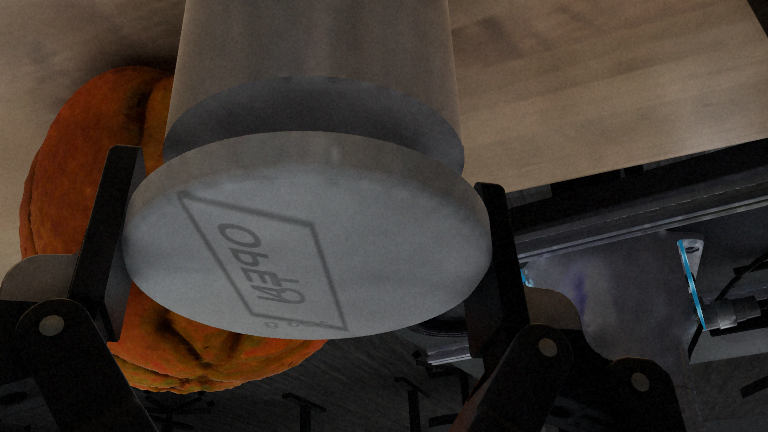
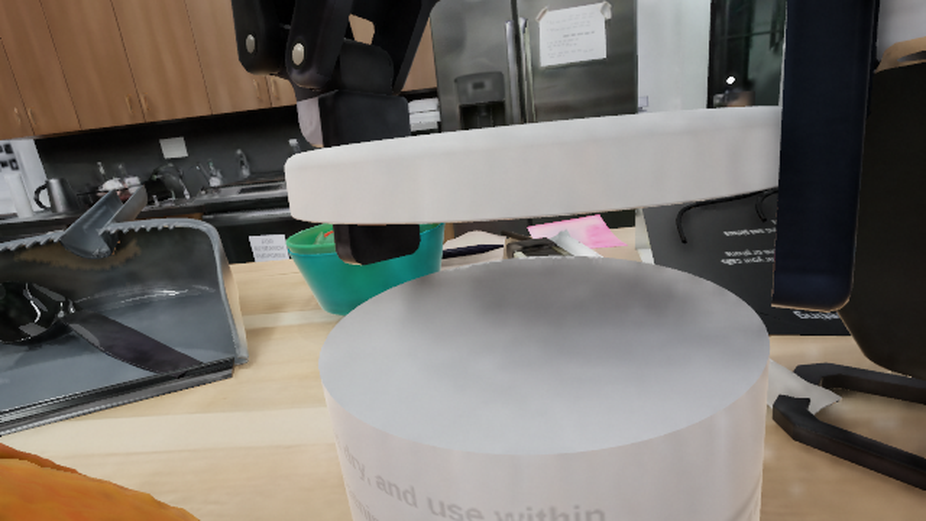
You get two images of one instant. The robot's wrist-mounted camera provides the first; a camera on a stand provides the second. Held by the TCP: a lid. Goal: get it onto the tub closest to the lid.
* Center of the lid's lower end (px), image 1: (312, 241)
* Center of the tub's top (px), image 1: (317, 172)
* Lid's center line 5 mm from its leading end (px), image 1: (312, 261)
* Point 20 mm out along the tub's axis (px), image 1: (316, 244)
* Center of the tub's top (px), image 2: (526, 313)
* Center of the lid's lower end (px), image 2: (524, 189)
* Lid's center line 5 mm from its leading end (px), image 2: (523, 160)
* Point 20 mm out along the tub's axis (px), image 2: (516, 204)
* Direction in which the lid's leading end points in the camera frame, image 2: [0.09, 0.97, 0.22]
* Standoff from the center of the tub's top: 21.7 mm
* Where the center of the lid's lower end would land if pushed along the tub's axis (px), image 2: (534, 302)
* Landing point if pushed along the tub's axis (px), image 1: (314, 160)

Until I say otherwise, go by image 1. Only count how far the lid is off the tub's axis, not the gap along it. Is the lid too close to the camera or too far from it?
Too close

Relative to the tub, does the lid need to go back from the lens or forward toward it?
Back from the lens, 5.4 mm.

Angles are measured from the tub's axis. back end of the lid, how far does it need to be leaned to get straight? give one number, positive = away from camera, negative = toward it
+4°

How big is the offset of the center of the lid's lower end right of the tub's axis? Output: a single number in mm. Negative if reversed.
-0.8

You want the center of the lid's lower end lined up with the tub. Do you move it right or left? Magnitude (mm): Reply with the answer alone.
0.8 mm right

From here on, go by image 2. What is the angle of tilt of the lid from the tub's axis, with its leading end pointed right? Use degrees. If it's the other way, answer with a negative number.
-1

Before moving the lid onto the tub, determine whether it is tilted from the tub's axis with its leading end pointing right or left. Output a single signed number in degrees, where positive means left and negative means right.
+1

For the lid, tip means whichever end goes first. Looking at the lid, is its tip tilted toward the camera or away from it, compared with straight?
toward
